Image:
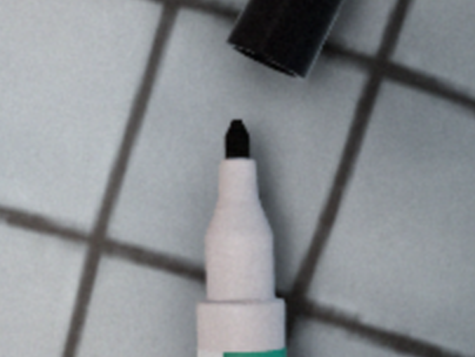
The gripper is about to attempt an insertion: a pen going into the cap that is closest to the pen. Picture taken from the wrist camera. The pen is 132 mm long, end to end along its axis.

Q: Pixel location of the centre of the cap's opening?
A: (264, 61)
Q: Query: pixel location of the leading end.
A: (236, 119)
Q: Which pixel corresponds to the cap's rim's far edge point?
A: (263, 64)
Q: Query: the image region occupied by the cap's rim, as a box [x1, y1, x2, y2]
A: [233, 46, 296, 77]
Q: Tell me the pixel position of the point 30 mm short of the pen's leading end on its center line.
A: (240, 292)
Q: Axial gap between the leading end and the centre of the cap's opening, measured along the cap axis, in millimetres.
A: 11 mm
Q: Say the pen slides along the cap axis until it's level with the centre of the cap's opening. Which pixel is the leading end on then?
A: (265, 62)
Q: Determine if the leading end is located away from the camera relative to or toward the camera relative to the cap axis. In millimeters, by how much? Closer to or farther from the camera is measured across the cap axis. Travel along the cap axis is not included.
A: Can't tell exactly from this view: probably between 5 mm toward and 15 mm away. I'd look again from closer, or from another side.
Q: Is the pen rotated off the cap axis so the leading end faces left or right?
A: Left
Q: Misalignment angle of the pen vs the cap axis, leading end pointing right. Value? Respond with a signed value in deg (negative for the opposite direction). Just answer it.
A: -26.7
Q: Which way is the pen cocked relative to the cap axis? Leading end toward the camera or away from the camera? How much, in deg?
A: Away, 8.6 degrees
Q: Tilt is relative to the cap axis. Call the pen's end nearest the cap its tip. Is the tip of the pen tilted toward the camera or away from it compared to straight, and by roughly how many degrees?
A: Away from the camera, 8.6°
